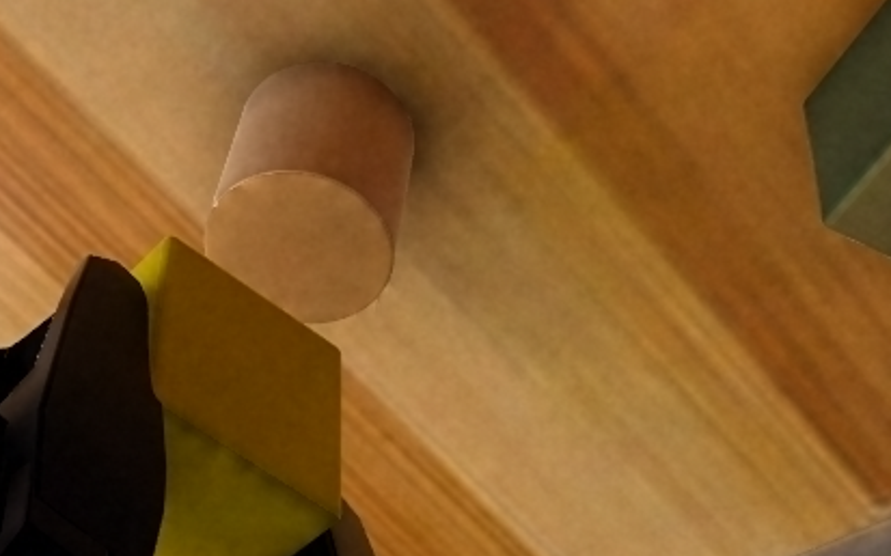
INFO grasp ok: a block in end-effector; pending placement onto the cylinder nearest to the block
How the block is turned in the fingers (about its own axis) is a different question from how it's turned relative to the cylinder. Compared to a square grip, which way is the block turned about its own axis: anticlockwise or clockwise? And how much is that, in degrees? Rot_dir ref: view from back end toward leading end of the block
Anticlockwise, 10°
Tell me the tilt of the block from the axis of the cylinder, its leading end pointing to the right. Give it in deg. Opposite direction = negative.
-7
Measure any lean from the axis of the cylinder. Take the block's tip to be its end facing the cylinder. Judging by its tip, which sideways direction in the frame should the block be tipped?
Right
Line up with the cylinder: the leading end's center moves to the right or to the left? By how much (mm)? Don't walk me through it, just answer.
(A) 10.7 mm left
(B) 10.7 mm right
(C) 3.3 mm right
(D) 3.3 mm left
B
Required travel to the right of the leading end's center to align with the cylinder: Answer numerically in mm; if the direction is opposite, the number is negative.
10.7
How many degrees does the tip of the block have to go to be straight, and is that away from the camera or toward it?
2°, toward the camera
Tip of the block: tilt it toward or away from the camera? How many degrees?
Toward, 2°
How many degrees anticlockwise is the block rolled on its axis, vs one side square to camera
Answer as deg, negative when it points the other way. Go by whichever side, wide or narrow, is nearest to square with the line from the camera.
-34
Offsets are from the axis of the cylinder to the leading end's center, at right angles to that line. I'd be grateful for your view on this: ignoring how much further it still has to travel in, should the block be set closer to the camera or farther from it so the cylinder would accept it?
farther
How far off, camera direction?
7.0 mm too close to the camera.
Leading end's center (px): (184, 357)
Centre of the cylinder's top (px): (297, 252)
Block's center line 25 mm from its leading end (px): (167, 504)
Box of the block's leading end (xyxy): [26, 228, 345, 471]
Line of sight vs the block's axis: 42°
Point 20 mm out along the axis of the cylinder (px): (275, 341)
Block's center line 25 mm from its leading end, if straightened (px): (138, 502)
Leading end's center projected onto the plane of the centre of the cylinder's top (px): (236, 194)
